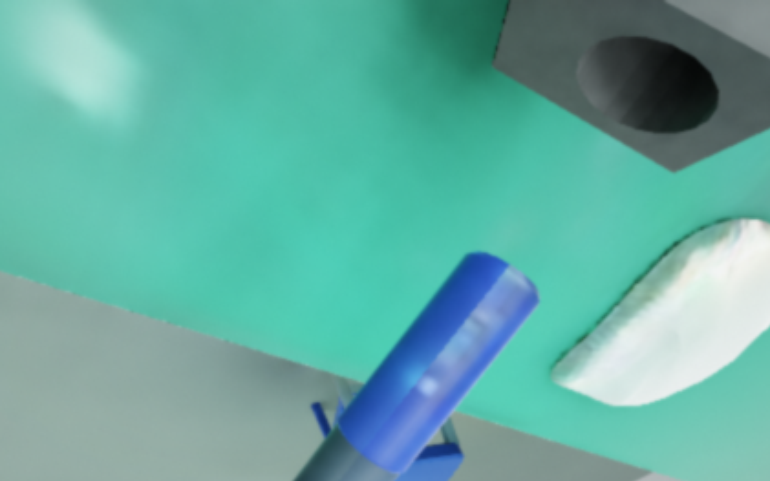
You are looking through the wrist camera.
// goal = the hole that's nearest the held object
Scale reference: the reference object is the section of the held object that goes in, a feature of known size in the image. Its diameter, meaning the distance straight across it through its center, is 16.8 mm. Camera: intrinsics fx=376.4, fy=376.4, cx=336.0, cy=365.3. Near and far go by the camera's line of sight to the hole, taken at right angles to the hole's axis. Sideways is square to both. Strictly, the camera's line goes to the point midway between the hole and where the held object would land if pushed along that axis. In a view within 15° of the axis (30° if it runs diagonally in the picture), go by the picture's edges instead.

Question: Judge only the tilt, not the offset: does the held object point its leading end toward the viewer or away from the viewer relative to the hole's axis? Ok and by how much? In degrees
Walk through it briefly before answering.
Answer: Leading end at (504,274)
50 mm back along its center line: (348,471)
If it were straight, that would be at (361,463)
The difference has a component of 15.6 px toward the viewer
At about 2.2 px/mm, that's 15.6 / 2.2 = 7.1 mm
Its tail end leans asin(7.1 / 50) = 8° that way, so its leading end points away from the viewer
Answer: Away, 8 degrees
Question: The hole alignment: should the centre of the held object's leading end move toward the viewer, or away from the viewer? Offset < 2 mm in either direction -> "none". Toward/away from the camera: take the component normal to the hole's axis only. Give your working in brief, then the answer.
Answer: Leading end at (504,274), hole at (640,90)
Gap along the axis ≈ 31.6 mm
Pushed straight in, it lands at (631,106)
Its miss has a component of 18.7 px away from the viewer
Scale that way ≈ 4.18 px/mm
Offset = 18.7 / 4.18 = 4.5 mm
Answer: Toward
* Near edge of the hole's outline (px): (674,45)
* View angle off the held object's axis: 76 degrees
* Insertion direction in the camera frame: [0.52, -0.80, -0.31]
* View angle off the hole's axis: 62 degrees
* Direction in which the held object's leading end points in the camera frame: [0.58, -0.79, -0.18]
